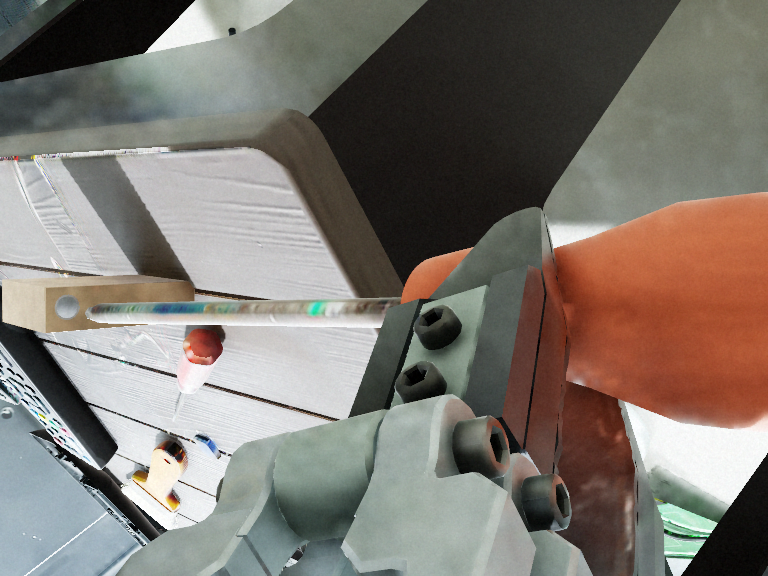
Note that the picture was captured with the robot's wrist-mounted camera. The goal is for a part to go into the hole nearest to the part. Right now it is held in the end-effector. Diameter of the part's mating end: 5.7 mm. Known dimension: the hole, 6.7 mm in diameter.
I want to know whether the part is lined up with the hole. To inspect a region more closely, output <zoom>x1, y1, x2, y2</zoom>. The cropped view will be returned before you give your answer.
<zoom>40, 260, 140, 360</zoom>
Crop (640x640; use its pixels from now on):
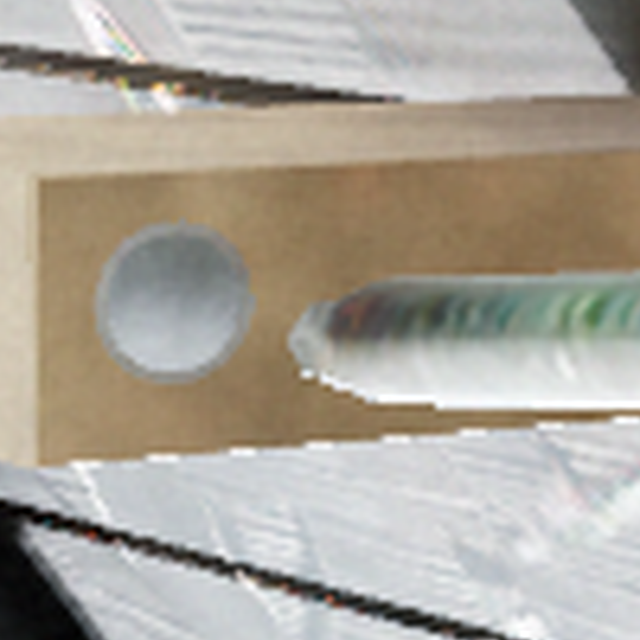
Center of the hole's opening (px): (174, 302)
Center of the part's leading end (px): (296, 340)
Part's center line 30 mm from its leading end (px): (603, 340)
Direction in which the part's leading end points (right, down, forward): [-0.69, 0.02, 0.73]
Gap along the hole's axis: 9.8 mm
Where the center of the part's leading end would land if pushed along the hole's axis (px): (201, 319)
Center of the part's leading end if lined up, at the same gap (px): (268, 322)
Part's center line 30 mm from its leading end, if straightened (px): (620, 410)
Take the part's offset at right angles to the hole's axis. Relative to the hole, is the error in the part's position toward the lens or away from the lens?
Away from the lens
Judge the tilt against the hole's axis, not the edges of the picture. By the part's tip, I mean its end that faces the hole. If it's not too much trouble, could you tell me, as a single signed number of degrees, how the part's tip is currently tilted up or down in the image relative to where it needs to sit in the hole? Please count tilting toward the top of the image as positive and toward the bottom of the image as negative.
-5°
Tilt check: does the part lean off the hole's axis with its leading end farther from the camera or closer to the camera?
Farther
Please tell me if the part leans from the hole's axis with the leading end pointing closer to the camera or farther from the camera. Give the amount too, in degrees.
Farther, 3°
